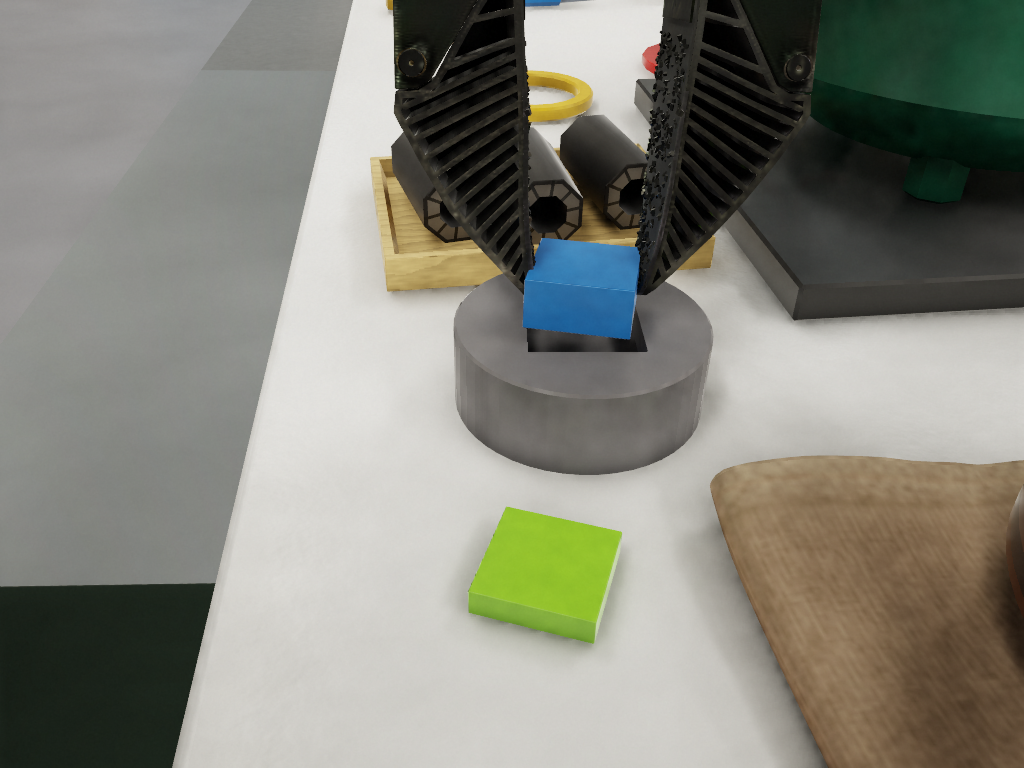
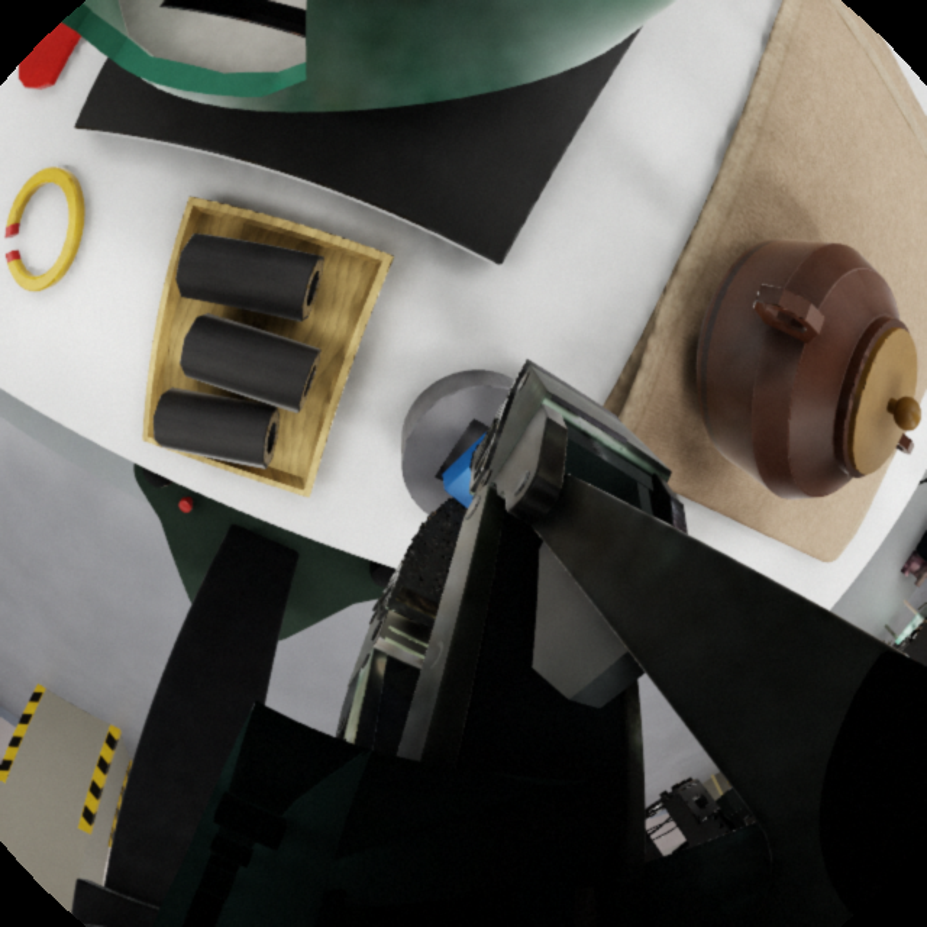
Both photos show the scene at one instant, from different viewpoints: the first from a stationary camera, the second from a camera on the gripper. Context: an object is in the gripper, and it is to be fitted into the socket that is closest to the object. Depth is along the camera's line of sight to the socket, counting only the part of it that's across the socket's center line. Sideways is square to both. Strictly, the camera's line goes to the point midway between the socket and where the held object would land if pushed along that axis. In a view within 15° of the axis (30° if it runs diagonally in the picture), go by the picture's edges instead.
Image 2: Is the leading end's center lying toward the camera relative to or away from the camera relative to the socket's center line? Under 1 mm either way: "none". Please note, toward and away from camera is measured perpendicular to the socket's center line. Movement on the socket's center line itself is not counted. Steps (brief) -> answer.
Image 2: leading end at [488, 471], socket at [483, 464]
Image 1: leading end at [582, 310], socket at [582, 320]
Let g be the gap along the axis, d the offset away from image 2's camera, and s the offset to the right in image 2
s ≈ 0.5 mm
In image 2 it looks 3.2 mm out along the axis: 0.5 g + 0.87 d = 3.2
In image 1 it looks 2.5 mm out along the axis: 0.86 g - 0.45 d - 0.25 s = 2.5
Solving: g = 3.8 mm, d = 1.5 mm
Final answer: Away
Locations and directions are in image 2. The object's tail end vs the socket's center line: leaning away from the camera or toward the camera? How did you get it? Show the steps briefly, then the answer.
Leading end at [488, 471]
10 mm back along its center line: [492, 484]
If it were straight, that would be at [493, 485]
The difference has a component of 1.3 px toward the camera
At about 2.41 px/mm, that's 1.3 / 2.41 = 0.5 mm
Its tail end leans asin(0.5 / 10) = 3° that way, so its leading end points away from the camera
Final answer: Toward
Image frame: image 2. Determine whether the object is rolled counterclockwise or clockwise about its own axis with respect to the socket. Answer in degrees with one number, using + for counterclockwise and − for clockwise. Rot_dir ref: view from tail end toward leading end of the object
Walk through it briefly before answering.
Across its leading end, its midline runs from [465, 493] to [511, 449]
Matched to the socket, that would run from [470, 496] to [506, 445]
So it's rolled about 12° clockwise
Final answer: -12
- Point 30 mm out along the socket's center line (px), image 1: [591, 202]
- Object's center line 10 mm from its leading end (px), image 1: [585, 270]
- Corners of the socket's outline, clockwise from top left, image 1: [523, 292], [631, 292], [648, 352], [528, 352]
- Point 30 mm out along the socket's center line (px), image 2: [501, 508]
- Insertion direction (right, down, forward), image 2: [-0.14, -0.47, 0.87]
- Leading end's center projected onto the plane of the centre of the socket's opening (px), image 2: [486, 466]
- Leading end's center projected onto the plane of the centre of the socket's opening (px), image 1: [581, 324]
